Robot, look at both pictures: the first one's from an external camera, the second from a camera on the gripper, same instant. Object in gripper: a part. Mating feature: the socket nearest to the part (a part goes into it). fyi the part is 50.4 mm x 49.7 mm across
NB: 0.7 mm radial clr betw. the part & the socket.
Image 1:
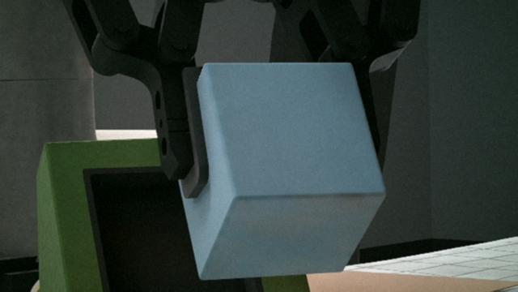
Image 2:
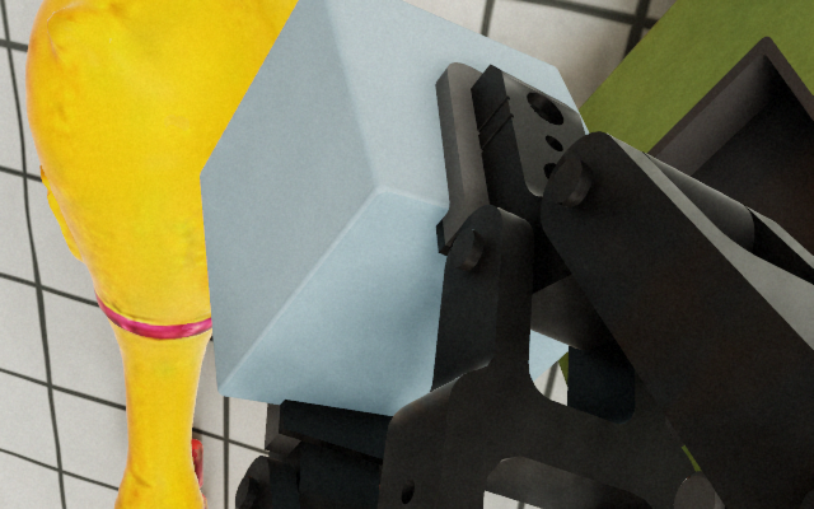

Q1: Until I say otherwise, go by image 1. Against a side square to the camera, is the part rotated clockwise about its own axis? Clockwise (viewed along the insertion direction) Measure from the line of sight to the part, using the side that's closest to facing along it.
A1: No
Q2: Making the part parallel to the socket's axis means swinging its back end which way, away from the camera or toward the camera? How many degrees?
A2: Toward, 1°
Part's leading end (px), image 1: (256, 211)
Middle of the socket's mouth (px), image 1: (173, 235)
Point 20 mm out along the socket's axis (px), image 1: (184, 206)
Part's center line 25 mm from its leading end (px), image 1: (275, 170)
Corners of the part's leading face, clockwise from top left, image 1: (170, 149), (310, 144), (343, 273), (197, 283)
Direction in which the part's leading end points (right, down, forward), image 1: [-0.24, 0.54, 0.80]
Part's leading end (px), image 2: (517, 250)
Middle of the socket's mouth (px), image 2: (719, 242)
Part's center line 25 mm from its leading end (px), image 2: (404, 218)
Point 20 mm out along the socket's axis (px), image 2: (641, 214)
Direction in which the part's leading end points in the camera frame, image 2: [0.82, 0.21, 0.53]
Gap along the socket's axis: 27.8 mm
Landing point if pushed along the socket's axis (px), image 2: (625, 283)
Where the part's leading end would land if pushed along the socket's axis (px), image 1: (237, 251)
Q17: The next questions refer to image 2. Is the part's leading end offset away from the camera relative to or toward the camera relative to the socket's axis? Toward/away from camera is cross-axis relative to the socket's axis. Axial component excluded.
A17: Away
